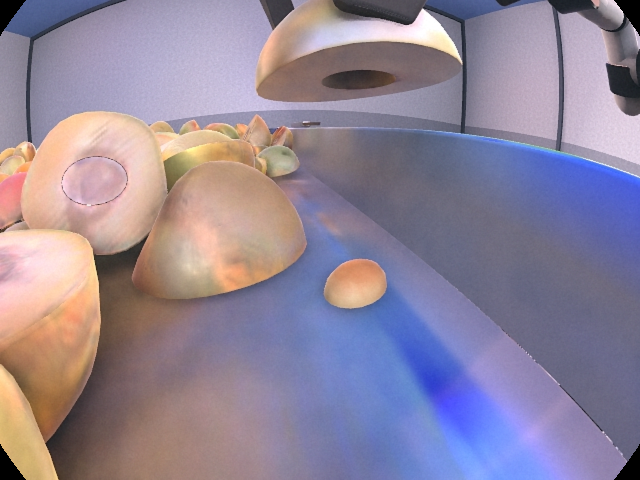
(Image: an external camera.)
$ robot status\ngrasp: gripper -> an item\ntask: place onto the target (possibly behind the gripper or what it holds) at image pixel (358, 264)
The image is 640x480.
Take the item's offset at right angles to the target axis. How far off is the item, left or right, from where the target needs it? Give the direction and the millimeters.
1.9 mm left

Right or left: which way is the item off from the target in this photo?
It's off to the left.

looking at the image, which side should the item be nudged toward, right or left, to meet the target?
right

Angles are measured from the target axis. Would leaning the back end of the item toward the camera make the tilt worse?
No

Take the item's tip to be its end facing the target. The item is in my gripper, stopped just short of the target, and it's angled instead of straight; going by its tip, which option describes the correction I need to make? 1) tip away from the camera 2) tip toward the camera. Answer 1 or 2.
1

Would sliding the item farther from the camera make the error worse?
Yes

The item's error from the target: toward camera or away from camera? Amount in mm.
Away from camera, 5.0 mm.

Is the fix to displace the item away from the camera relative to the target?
No

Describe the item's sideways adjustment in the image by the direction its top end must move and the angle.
Right, 9.4°
